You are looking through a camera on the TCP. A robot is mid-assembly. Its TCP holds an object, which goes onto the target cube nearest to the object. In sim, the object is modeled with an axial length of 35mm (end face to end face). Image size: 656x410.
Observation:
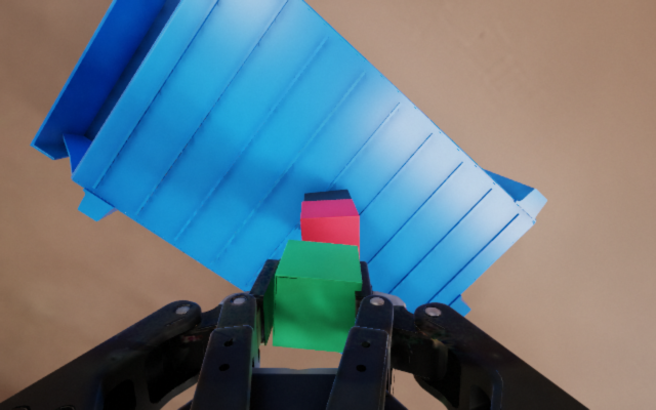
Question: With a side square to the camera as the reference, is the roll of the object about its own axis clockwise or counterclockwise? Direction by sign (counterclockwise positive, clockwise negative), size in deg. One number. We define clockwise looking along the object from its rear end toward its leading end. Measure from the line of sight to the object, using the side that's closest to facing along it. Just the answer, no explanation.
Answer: 2

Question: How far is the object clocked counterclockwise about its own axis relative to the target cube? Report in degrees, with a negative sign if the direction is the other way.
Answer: -7

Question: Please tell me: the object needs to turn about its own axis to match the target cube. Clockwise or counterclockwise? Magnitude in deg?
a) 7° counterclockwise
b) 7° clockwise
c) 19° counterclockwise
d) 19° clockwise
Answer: a

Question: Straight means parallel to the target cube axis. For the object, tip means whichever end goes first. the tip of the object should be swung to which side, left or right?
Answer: left

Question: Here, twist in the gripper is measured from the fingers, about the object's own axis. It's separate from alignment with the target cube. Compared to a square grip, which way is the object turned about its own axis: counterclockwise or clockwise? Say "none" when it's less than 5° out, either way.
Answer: Clockwise

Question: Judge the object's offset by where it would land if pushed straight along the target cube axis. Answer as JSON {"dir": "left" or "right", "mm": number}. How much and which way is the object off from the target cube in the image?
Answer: {"dir": "left", "mm": 7.6}

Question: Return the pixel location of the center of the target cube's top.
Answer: (331, 244)

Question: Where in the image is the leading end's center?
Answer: (320, 273)

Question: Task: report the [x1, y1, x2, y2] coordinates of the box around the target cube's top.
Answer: [299, 215, 360, 272]

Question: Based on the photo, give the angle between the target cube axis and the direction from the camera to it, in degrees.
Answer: 25°

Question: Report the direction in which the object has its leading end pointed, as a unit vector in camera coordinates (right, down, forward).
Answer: [0.04, -0.30, 0.95]

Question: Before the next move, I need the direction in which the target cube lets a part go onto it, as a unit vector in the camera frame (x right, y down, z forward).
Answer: [-0.05, -0.30, 0.95]

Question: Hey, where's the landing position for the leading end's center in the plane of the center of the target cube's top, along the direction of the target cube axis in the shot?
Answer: (318, 247)
